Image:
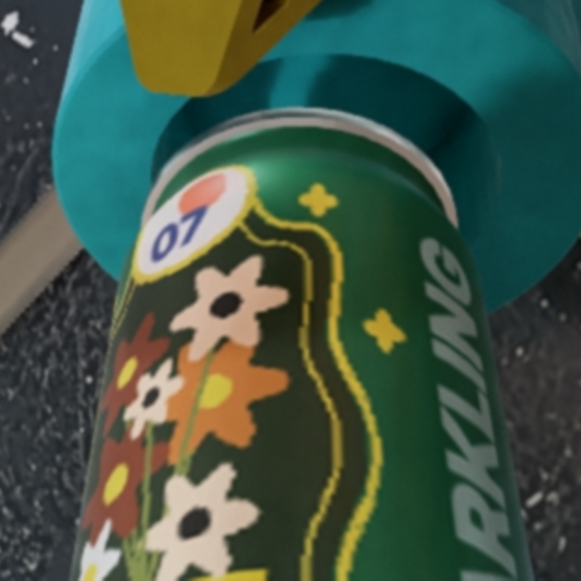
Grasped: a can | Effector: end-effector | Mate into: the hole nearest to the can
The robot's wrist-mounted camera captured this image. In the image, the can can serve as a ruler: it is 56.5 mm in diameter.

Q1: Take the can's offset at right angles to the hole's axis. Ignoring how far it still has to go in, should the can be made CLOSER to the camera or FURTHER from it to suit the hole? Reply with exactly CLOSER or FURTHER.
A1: CLOSER
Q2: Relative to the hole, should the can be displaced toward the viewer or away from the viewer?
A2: Toward the viewer
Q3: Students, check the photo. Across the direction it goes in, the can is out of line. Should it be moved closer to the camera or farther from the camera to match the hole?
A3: Closer
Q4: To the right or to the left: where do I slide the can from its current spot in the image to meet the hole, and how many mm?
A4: To the right, 4.4 mm
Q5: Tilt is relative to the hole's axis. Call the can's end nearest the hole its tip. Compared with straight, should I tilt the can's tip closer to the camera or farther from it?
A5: Closer to the camera.
